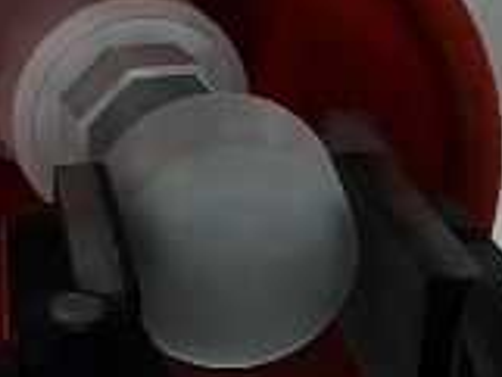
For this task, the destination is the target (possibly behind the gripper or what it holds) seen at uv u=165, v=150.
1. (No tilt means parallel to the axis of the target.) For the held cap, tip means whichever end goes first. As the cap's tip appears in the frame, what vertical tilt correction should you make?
Tip tilted down
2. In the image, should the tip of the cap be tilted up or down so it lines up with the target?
down
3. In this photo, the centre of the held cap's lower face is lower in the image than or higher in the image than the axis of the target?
Lower
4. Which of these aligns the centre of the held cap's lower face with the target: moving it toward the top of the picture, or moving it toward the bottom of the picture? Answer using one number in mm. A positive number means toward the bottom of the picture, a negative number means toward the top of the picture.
-2.3
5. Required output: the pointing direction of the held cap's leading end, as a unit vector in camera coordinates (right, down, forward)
[-0.03, -0.35, 0.94]
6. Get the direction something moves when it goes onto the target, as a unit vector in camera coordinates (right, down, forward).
[-0.17, -0.28, 0.95]
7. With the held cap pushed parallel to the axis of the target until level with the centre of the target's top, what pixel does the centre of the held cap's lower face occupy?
(174, 165)
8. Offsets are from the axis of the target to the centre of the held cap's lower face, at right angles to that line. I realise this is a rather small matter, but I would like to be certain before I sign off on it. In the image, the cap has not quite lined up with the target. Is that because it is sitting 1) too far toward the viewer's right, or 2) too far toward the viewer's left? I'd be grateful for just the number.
1
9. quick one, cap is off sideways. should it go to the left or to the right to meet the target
to the left
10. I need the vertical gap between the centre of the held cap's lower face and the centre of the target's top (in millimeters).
16.9
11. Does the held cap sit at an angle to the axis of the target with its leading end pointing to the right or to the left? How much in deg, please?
8 deg right
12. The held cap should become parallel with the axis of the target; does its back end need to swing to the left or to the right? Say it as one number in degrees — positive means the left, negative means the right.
-8
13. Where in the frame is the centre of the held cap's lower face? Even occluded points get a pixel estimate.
(213, 209)
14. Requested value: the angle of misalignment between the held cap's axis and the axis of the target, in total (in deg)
9
